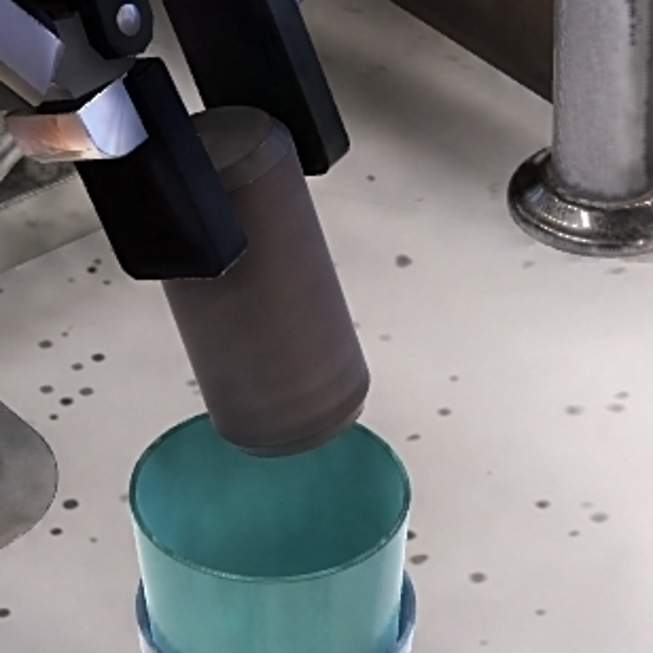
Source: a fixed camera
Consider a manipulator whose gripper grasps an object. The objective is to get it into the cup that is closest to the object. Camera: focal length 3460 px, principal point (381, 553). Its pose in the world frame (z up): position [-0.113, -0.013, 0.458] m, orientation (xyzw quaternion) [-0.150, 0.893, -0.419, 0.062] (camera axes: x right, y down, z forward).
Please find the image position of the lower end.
(297, 417)

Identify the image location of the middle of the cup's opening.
(270, 490)

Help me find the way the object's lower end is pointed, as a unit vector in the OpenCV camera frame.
[0.27, 0.80, 0.54]

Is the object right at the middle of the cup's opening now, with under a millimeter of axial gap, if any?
no

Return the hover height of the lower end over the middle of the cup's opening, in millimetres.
9.5 mm

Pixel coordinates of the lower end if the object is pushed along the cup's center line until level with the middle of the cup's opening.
(297, 461)

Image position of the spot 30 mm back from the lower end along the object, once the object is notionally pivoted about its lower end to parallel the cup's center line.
(297, 271)

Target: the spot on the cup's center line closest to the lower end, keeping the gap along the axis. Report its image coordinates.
(270, 446)

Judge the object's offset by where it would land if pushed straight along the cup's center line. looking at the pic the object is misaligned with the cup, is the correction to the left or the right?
to the left

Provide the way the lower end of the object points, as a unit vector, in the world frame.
[-0.30, 0.00, -0.95]

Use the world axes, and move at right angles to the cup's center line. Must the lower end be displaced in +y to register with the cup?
yes

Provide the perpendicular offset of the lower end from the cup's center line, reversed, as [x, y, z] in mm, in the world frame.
[1.7, 9.0, 0.0]

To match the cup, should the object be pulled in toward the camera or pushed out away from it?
Pulled in

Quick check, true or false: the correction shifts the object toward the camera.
True

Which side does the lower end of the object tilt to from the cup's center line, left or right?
right

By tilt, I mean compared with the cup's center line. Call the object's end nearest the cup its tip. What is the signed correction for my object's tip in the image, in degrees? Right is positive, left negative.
-16.4°

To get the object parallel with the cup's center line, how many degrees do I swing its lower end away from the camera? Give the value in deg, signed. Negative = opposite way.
6.4

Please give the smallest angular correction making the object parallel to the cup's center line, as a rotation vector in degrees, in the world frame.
[0, -18, 0]

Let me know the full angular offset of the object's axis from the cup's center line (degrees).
17.6°
